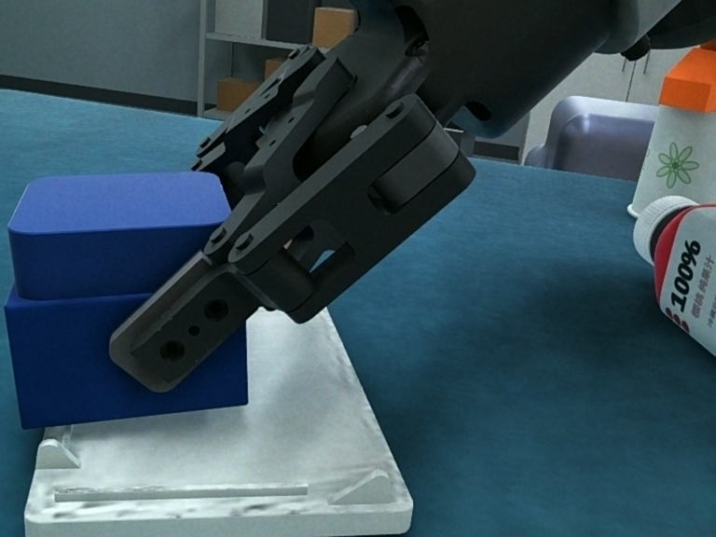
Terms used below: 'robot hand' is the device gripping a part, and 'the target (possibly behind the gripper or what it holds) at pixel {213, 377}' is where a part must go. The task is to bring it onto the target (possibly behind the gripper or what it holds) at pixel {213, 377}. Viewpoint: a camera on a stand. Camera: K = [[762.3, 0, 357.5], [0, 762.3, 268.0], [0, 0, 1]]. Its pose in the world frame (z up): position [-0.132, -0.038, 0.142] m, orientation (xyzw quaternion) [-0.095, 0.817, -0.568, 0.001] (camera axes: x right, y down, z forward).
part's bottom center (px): (139, 366)
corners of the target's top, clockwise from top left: (79, 291), (320, 293), (417, 507), (14, 533)
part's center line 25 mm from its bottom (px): (133, 296)
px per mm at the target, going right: 3.0
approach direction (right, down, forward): [-0.11, 0.93, 0.35]
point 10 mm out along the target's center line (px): (215, 351)
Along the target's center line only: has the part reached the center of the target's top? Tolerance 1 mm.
no
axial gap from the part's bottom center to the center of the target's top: 6.8 mm
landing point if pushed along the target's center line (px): (139, 384)
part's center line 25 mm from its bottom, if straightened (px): (139, 296)
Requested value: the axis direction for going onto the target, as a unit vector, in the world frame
[0.00, 0.00, -1.00]
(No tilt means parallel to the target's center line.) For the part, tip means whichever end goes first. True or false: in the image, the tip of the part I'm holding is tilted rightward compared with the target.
True
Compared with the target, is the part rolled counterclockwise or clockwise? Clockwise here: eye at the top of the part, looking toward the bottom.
counterclockwise
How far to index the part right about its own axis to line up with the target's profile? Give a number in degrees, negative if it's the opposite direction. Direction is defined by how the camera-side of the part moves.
-2.1
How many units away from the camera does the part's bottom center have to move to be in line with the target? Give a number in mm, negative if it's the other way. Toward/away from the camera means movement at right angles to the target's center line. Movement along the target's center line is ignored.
+4.0
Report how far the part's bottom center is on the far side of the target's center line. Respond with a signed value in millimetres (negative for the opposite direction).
-4.0
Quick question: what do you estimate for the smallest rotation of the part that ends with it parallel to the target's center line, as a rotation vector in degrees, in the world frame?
[1, -4, 0]
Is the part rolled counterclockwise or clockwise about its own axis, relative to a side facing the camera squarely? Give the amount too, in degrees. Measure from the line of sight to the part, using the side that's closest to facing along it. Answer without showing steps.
2.1 degrees clockwise
